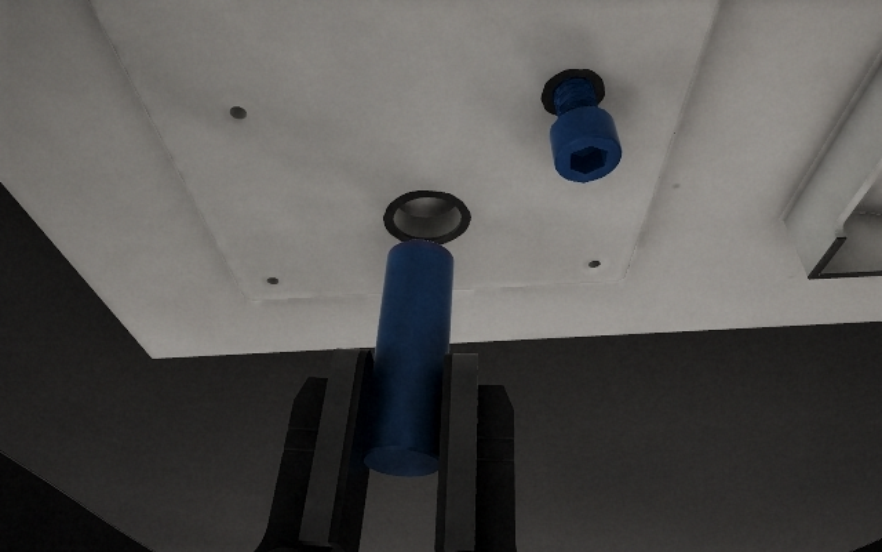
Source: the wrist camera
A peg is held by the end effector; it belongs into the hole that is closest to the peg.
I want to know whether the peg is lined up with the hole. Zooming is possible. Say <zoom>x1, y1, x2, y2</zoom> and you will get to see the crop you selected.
<zoom>240, 70, 650, 480</zoom>
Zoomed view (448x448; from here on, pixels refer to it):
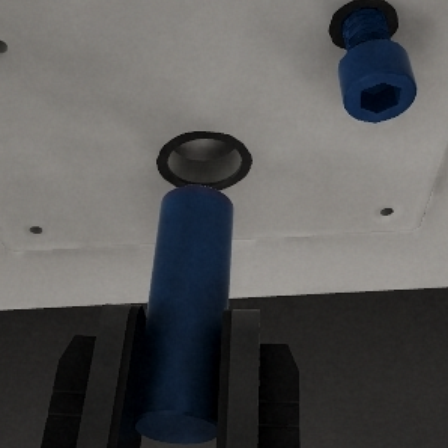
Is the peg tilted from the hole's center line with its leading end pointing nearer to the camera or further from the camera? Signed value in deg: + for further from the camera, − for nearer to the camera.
+1
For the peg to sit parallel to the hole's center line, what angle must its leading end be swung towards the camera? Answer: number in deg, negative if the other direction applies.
+1
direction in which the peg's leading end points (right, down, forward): [0.06, -0.81, 0.58]
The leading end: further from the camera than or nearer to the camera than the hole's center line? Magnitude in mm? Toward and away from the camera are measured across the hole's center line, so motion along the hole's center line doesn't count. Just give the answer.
nearer, 1.7 mm
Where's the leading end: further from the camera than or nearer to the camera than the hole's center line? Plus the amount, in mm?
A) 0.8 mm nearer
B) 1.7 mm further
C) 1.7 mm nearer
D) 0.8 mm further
C
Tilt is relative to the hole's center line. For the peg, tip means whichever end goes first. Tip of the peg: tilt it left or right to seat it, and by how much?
Left by 5°
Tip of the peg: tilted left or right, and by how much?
Right by 5°
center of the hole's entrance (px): (204, 163)
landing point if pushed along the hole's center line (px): (196, 158)
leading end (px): (197, 206)
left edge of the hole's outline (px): (167, 164)
